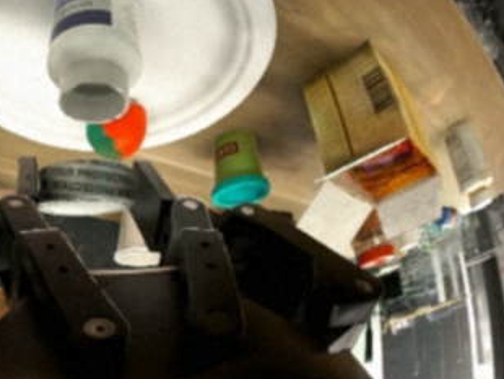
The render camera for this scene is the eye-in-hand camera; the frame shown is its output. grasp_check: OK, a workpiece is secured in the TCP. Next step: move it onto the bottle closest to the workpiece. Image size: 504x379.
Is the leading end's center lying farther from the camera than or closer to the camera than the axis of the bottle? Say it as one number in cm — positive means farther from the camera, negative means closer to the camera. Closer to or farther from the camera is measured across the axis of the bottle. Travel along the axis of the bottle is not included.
0.0

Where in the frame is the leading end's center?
[84, 171]

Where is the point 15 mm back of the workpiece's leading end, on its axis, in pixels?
[85, 207]

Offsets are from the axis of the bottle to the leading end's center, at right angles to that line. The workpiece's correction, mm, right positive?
3 mm

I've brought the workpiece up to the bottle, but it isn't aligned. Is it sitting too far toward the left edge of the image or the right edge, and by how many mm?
The left edge, 3 mm

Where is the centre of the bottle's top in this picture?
[93, 104]

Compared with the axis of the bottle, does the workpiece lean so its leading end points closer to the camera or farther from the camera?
closer

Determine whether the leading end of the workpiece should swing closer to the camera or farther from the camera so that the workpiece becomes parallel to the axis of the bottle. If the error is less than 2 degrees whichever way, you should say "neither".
farther

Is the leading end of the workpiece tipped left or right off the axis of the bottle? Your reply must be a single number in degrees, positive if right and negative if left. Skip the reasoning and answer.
-4.4

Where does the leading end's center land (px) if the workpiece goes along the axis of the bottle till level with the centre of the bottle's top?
[87, 103]

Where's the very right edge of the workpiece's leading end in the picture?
[132, 169]
